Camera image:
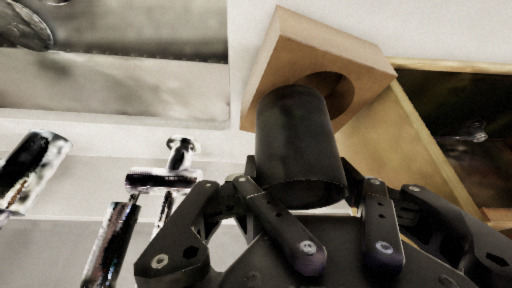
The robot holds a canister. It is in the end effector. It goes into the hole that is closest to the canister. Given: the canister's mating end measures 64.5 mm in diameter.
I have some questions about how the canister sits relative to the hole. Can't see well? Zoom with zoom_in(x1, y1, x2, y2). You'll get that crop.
zoom_in(160, 30, 400, 270)
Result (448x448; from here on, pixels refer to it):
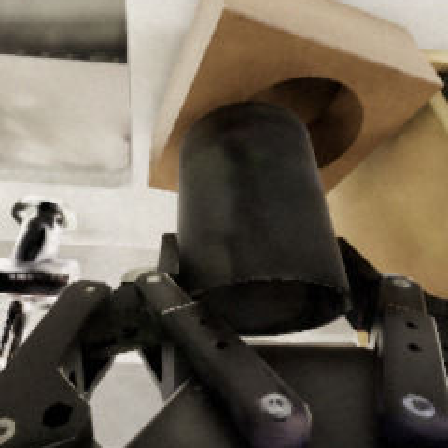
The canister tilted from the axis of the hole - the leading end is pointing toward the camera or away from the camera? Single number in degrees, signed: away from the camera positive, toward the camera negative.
-1
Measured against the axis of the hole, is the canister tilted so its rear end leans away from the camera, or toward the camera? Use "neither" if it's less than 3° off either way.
neither
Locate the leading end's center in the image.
(242, 150)
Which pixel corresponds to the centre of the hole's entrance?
(291, 135)
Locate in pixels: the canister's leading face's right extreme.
(308, 136)
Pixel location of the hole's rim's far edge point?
(295, 177)
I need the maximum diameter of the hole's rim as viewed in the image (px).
144
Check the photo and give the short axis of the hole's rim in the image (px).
96
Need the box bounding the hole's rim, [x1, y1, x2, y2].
[224, 76, 363, 179]
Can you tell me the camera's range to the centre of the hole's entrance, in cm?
19.1 cm
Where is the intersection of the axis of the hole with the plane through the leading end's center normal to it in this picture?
(291, 138)
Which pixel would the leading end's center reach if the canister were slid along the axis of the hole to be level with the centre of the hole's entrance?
(242, 147)
